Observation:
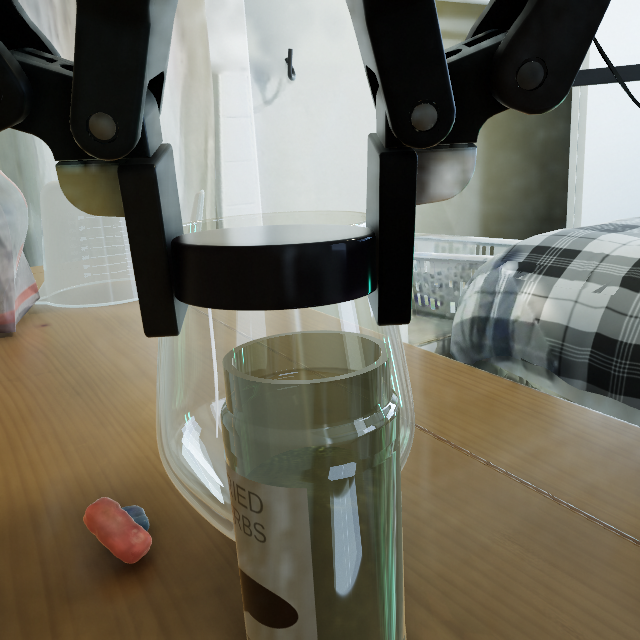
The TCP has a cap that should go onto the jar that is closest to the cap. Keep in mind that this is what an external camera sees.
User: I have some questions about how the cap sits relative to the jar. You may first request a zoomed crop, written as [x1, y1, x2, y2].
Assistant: [120, 170, 470, 520]
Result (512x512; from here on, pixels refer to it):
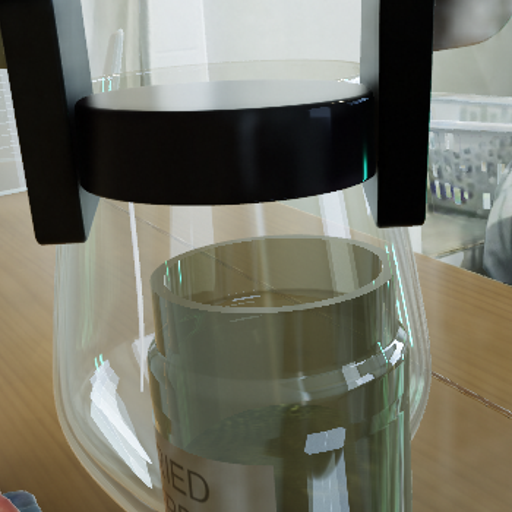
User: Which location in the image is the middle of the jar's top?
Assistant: [273, 268]
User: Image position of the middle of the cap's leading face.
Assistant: [230, 173]
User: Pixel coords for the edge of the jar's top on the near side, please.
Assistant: [279, 312]
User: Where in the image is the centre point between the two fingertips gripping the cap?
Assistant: [235, 217]
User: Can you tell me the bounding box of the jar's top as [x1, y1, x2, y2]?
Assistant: [151, 234, 396, 313]
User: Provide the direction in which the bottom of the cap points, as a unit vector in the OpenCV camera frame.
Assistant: [0.03, 0.97, 0.24]
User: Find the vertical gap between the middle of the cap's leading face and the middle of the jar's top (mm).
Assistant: 16 mm
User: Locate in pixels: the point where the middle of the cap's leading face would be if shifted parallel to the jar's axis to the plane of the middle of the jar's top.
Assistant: [238, 275]
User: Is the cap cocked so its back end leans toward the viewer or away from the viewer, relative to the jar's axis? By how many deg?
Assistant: away, 1°
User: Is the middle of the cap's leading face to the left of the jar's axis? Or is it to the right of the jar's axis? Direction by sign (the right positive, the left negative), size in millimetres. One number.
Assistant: -5
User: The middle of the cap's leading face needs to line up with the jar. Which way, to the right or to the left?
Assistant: right
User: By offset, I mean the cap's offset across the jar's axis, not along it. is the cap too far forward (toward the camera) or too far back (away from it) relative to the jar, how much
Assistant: too far forward, 2 mm
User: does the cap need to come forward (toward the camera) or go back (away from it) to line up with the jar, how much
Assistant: back, 2 mm
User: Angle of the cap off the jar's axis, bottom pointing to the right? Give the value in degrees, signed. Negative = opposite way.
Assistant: -1
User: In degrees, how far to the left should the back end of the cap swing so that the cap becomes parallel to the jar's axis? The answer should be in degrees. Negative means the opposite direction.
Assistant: 1
